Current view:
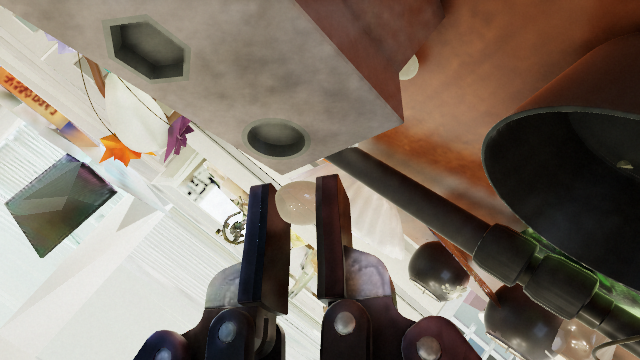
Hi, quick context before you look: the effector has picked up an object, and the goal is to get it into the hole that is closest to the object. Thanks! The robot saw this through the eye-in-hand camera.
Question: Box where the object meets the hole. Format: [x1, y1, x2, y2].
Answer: [190, 60, 370, 240]
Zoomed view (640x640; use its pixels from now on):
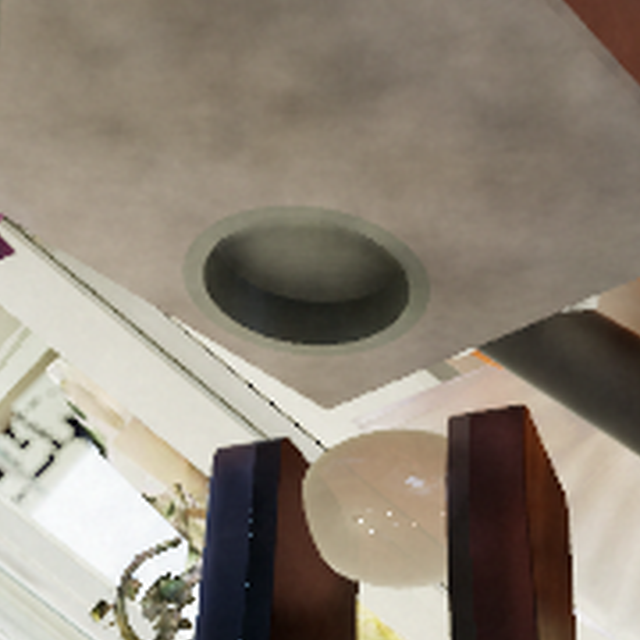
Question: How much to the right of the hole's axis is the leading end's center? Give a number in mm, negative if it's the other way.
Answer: 11.4
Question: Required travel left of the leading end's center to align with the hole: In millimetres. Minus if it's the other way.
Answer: 11.4
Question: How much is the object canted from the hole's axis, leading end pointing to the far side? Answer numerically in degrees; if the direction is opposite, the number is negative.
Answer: 7
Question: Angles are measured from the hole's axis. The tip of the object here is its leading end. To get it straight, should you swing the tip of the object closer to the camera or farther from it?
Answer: closer
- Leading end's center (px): [403, 473]
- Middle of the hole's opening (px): [306, 287]
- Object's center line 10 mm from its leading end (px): [398, 562]
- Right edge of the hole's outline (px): [410, 298]
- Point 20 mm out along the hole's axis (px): [285, 453]
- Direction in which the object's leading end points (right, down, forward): [0.01, -0.79, 0.61]
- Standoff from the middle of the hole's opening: 20.8 mm
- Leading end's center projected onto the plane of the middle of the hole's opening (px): [415, 301]
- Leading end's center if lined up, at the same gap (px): [284, 460]
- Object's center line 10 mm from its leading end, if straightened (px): [396, 568]
